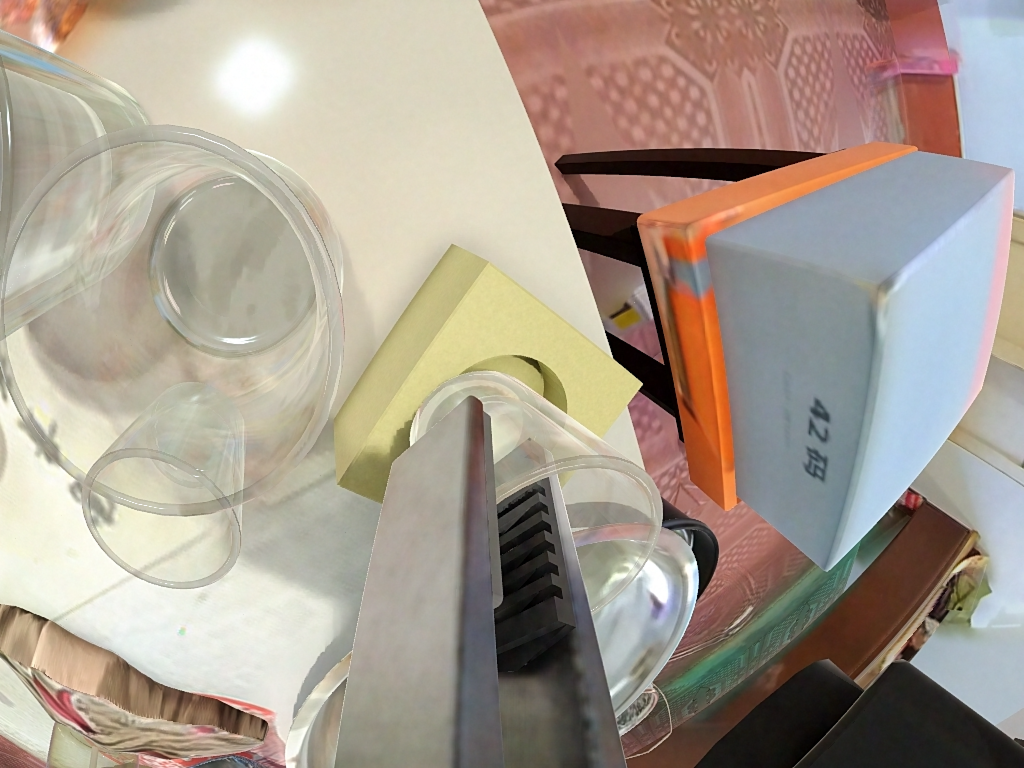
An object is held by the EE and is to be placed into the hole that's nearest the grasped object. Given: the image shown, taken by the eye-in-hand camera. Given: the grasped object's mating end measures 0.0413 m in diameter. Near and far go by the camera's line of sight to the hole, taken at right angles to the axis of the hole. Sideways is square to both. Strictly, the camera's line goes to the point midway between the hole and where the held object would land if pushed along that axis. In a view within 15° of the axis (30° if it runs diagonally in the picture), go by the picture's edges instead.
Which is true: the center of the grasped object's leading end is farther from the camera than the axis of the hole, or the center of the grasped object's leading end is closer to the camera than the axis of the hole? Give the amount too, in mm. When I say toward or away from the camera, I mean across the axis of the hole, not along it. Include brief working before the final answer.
Leading end at (475, 431), hole at (502, 423)
Gap along the axis ≈ 3.5 mm
Pushed straight in, it lands at (472, 425)
Its miss has a component of 14.5 px closer to the camera
Scale that way ≈ 2.87 px/mm
Offset = 14.5 / 2.87 = 5.1 mm
=> 5.1 mm closer
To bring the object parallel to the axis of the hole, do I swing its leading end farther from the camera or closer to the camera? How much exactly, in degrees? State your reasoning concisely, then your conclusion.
If it were straight, the object would be seen about 34° from end-on
It's seen about 34° from end-on
Its rear end leans 34 - 34 = 0°
=> 0°
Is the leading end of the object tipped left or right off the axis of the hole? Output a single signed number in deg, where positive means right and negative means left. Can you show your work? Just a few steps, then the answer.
Leading end at (475, 431)
20 mm back along its center line: (498, 470)
If it were straight, that would be at (499, 469)
The difference has a component of 0.2 px left
At about 4.06 px/mm, that's 0.2 / 4.06 = 0.0 mm
Its rear end leans asin(0.0 / 20) = 0° that way
=> 0
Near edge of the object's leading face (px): (441, 381)
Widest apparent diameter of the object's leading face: 133 px
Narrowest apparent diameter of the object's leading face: 111 px
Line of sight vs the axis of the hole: 35°
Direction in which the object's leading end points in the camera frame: [-0.35, -0.39, 0.85]
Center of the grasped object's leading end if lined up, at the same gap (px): (506, 428)
